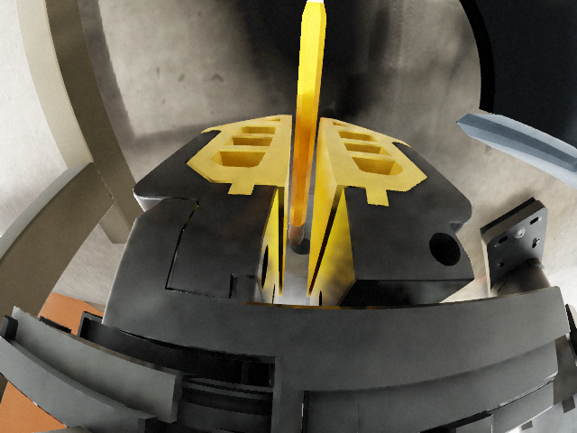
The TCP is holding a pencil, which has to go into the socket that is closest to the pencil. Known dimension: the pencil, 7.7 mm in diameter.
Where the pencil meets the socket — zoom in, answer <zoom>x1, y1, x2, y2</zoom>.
<zoom>240, 180, 340, 280</zoom>
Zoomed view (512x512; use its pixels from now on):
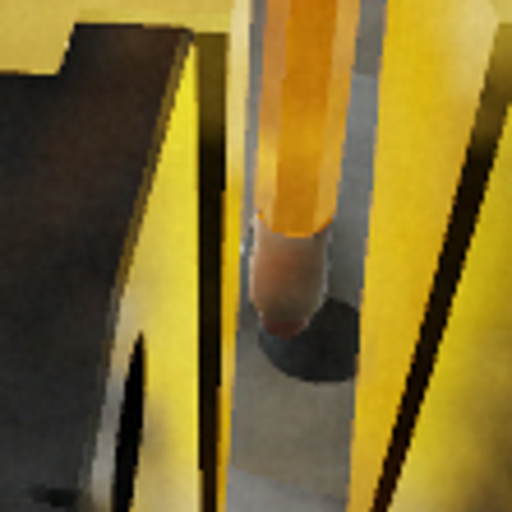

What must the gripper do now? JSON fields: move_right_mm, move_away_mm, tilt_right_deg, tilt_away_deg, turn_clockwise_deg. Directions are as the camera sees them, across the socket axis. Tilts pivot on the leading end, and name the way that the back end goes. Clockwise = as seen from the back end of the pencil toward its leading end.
{"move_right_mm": 3.7, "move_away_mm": -1.5, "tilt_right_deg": 3, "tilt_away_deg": 3, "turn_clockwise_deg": 0}

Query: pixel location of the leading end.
(284, 319)

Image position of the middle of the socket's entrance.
(317, 338)

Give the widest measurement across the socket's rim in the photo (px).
120

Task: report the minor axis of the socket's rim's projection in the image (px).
87

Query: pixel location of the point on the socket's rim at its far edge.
(324, 295)

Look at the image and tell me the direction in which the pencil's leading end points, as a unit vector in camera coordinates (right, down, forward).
[-0.04, 0.74, 0.68]

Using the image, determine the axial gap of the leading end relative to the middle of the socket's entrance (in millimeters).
0.2

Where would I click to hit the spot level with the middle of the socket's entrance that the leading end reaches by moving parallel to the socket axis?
(283, 321)
